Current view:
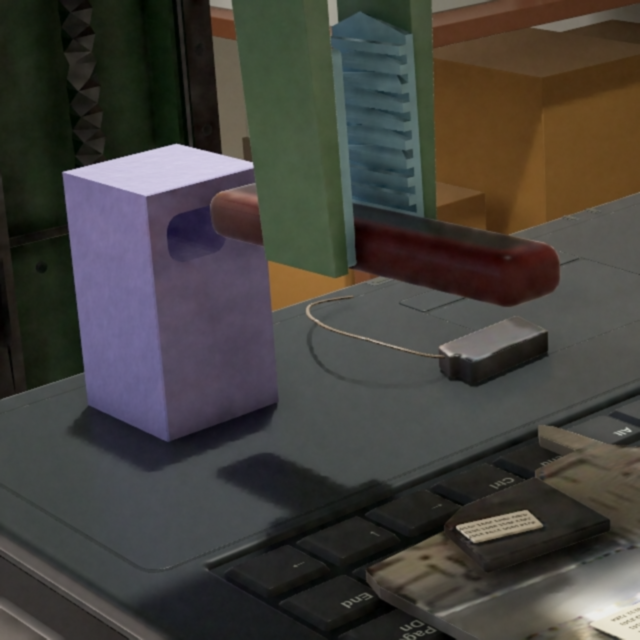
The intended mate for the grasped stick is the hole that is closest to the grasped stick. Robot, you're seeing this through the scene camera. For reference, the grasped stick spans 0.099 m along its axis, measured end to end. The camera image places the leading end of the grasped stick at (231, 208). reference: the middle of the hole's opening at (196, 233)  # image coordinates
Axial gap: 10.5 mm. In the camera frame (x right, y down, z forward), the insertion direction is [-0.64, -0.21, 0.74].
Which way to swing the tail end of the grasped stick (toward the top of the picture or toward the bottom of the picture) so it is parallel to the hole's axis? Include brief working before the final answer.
Leading end at (231, 208)
50 mm back along its center line: (372, 240)
If it were straight, that would be at (373, 247)
The difference has a component of 6.6 px toward the top of the picture
At about 4.71 px/mm, that's 6.6 / 4.71 = 1.4 mm
Its tail end leans asin(1.4 / 50) = 2° that way, so its leading end points toward the bottom of the picture
=> down

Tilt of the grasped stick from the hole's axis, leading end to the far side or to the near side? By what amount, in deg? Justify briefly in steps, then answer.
If it were straight, the grasped stick would be seen about 39° from end-on
It's seen about 38° from end-on
Its tail end leans 39 - 38 = 1° to the near side, so its leading end points to the far side
=> far side, 1°
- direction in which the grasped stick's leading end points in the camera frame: [-0.63, -0.18, 0.75]
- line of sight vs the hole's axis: 38°
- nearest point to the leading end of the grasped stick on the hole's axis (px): (223, 241)
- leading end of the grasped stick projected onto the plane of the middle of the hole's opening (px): (204, 200)
